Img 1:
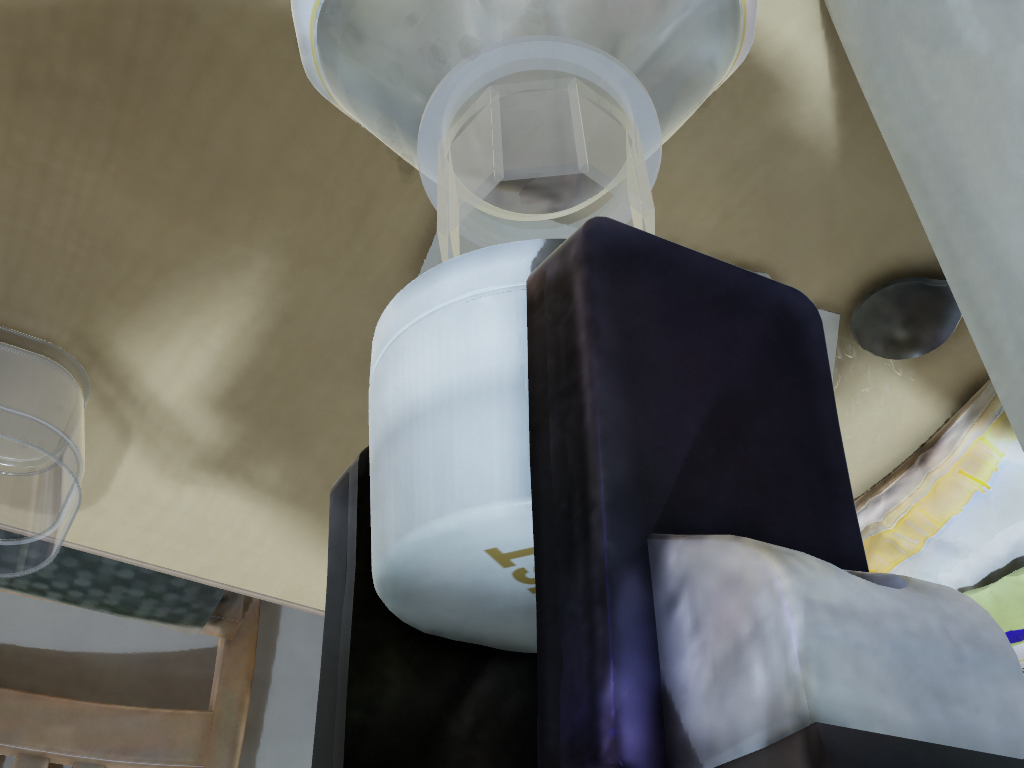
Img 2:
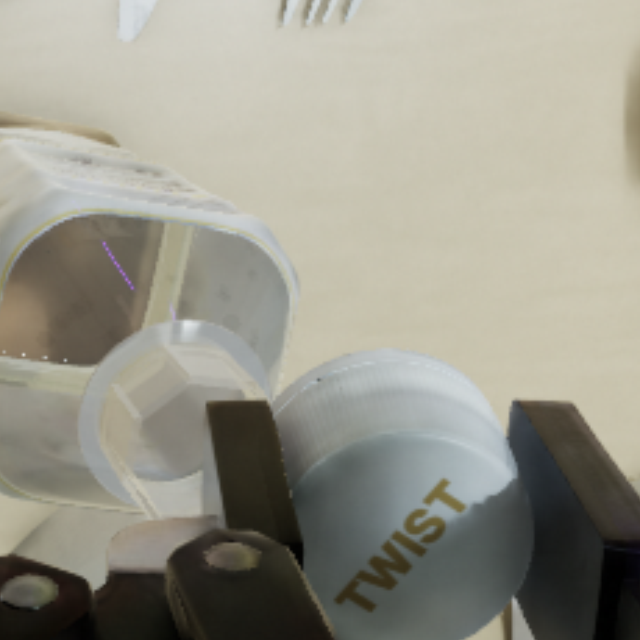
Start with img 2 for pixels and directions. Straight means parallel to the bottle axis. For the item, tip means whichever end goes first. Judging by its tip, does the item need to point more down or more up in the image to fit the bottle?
down
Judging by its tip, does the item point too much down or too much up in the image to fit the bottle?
up
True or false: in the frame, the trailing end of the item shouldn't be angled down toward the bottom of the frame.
True
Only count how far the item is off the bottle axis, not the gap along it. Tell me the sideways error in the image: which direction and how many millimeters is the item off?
Right, 12.0 mm
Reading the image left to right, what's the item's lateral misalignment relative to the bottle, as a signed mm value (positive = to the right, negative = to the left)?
+12.0 mm
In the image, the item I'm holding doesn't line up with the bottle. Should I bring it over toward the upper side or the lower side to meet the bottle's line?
lower
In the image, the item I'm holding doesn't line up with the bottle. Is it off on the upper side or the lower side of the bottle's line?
upper
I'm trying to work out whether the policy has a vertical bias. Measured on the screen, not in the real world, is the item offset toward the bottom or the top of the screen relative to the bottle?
Top
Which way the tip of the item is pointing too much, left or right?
It points too much to the right.
